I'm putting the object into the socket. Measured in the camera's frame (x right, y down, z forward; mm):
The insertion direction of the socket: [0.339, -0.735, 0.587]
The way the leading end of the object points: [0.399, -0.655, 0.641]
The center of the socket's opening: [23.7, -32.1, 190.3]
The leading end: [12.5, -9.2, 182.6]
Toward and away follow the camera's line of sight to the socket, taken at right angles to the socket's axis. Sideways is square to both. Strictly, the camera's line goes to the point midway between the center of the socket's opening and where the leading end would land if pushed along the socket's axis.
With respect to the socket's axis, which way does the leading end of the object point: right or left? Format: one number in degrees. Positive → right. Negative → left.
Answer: 5
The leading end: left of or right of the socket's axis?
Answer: left
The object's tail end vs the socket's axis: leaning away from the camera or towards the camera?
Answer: towards
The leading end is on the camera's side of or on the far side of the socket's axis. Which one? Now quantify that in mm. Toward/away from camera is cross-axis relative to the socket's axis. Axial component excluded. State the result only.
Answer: far side, 8.7 mm
